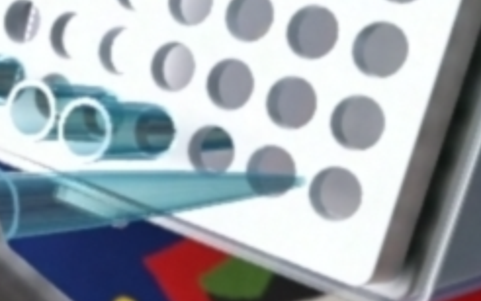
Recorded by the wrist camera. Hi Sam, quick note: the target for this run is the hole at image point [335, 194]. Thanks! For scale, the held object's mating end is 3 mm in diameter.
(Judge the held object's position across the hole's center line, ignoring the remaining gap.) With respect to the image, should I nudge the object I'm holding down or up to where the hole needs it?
down
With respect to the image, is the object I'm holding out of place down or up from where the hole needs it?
up
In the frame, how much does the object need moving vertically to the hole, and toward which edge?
2.1 mm, toward the bottom edge
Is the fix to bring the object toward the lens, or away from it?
Away from the lens, 3.2 mm.
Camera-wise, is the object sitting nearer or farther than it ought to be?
nearer
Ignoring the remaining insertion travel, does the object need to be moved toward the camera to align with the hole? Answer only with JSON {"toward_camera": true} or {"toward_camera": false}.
{"toward_camera": false}
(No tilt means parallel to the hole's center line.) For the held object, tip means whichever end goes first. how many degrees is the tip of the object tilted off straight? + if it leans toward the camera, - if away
+12°
